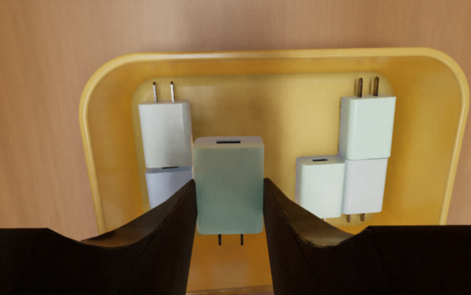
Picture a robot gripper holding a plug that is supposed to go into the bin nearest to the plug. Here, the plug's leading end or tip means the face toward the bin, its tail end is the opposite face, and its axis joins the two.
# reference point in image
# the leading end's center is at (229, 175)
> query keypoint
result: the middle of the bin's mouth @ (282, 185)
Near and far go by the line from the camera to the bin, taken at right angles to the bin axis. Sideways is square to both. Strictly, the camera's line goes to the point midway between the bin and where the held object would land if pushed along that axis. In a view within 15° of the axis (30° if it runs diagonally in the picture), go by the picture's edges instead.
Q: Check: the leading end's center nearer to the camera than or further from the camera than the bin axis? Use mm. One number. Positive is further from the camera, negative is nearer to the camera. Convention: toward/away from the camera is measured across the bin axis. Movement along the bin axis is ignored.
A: -23.4

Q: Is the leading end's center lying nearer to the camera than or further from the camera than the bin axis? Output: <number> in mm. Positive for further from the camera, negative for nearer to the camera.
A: -23.4

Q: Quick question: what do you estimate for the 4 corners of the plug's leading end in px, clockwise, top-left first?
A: (199, 136), (258, 135), (258, 212), (203, 213)

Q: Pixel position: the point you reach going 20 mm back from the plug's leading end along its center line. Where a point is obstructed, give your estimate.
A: (229, 190)

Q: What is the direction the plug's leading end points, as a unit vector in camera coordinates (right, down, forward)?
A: [0.00, -0.28, 0.96]

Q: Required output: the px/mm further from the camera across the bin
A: 1.4

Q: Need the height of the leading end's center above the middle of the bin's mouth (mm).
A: 10.9 mm

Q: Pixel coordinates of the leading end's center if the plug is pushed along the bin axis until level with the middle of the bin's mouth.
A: (228, 169)

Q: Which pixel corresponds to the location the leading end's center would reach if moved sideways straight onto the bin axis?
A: (286, 192)
